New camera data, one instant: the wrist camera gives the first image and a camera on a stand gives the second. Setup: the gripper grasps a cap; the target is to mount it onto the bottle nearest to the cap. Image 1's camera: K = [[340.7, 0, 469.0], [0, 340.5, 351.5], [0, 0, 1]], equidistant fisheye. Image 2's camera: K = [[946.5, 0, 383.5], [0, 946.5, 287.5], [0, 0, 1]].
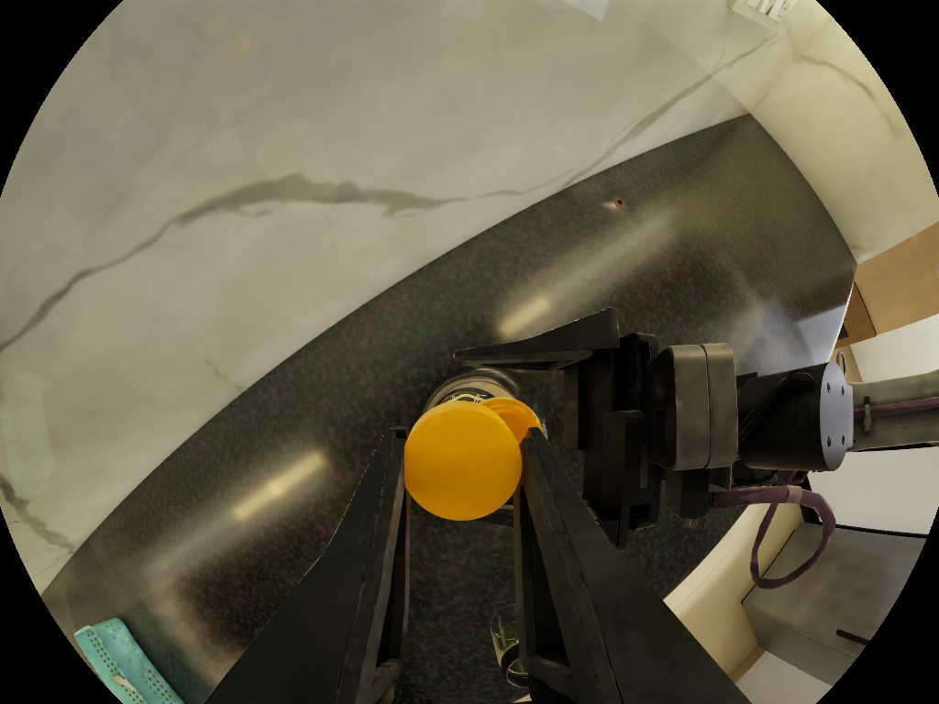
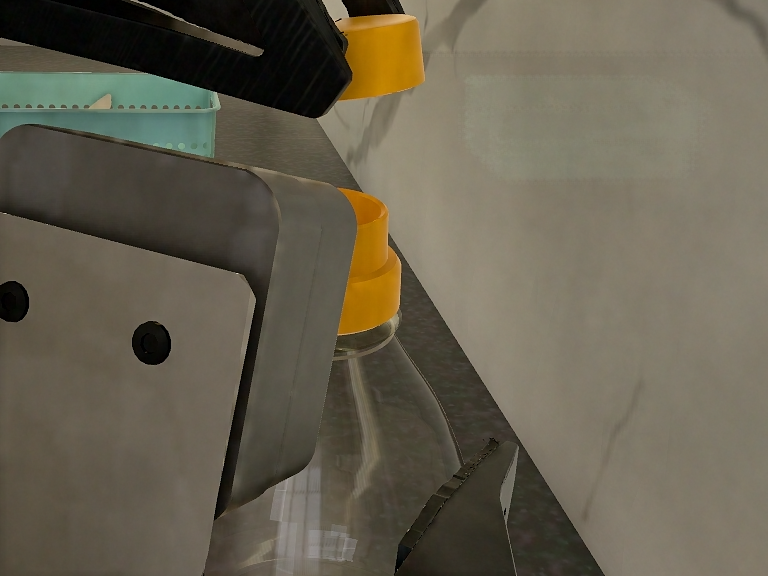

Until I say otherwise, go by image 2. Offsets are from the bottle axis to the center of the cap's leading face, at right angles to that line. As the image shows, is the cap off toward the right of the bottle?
Yes
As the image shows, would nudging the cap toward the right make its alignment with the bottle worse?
Yes
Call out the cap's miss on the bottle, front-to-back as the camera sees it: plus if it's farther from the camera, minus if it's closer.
+15.3 mm
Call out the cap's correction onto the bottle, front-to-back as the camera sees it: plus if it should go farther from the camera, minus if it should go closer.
-15.3 mm
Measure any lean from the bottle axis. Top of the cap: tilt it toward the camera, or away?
Toward
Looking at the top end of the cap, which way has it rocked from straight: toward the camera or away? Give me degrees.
Away from the camera, 4°
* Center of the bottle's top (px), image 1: (506, 441)
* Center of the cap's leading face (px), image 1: (460, 453)
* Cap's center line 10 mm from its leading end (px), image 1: (461, 465)
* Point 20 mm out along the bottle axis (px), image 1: (518, 445)
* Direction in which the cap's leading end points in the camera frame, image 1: [-0.06, 0.02, 1.00]
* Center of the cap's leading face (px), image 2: (353, 88)
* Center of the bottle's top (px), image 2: (325, 206)
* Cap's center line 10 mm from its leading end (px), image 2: (347, 38)
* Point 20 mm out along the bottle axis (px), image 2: (329, 105)
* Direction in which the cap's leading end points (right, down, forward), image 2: [0.11, 0.93, 0.35]
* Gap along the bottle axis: 19.9 mm
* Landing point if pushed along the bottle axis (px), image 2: (349, 182)
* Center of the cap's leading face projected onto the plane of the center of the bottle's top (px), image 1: (458, 448)
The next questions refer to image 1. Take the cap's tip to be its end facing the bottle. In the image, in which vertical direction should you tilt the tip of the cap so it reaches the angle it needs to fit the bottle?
Down
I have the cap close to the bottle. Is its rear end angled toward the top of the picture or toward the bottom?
Bottom
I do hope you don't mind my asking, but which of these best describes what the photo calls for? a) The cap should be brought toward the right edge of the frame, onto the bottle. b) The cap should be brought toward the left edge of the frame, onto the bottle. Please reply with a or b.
a
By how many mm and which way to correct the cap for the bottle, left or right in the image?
15.8 mm right
